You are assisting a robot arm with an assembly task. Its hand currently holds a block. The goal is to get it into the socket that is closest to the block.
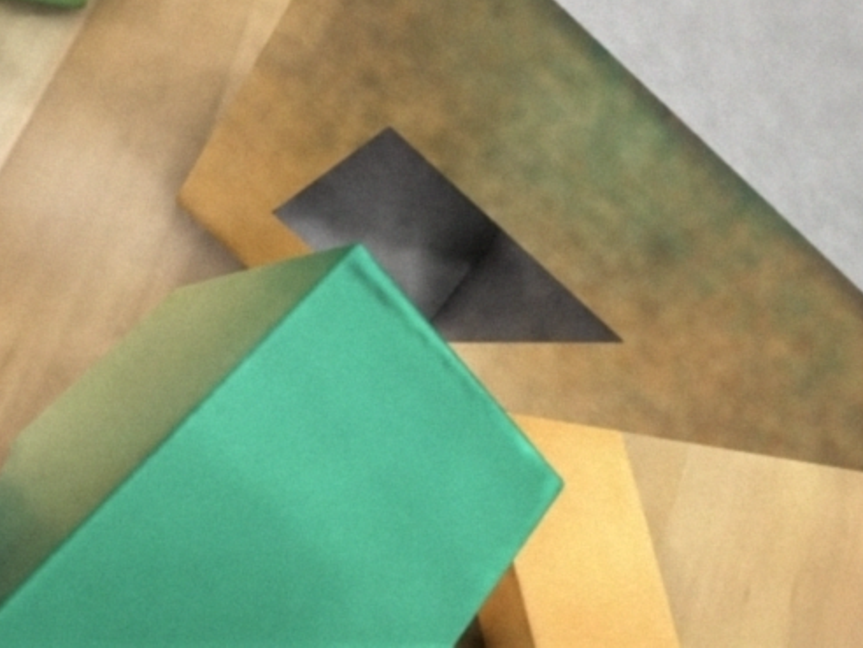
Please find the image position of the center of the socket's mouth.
(406, 262)
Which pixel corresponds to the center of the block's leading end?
(329, 361)
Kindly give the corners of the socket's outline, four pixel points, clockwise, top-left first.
(270, 212), (389, 125), (626, 342), (415, 343)
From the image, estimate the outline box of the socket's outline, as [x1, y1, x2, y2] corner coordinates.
[270, 125, 626, 343]
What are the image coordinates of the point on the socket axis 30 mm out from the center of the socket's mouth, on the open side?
(285, 413)
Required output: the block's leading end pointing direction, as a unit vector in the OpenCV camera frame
[0.64, -0.61, 0.46]
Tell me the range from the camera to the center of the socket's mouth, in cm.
15.1 cm
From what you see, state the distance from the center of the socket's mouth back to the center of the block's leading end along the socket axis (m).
0.0211
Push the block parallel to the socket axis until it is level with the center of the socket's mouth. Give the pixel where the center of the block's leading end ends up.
(416, 251)
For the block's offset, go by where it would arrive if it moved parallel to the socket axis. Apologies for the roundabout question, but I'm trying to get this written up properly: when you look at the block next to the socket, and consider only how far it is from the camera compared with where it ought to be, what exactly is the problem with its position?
It's too close to the camera
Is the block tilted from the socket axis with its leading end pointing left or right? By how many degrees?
4 degrees right
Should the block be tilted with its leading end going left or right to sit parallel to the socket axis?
Left
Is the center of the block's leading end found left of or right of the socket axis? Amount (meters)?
0.0003 m right
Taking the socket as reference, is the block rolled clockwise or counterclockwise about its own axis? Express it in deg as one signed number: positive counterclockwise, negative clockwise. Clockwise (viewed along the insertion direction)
-7
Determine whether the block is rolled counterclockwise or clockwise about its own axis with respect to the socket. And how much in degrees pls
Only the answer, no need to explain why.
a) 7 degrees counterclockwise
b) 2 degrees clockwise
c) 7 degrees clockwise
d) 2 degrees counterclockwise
c
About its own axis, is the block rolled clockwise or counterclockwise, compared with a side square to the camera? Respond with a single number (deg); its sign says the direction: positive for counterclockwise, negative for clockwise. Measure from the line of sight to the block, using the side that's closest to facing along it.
-17
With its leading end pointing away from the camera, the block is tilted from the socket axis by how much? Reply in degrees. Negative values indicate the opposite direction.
9
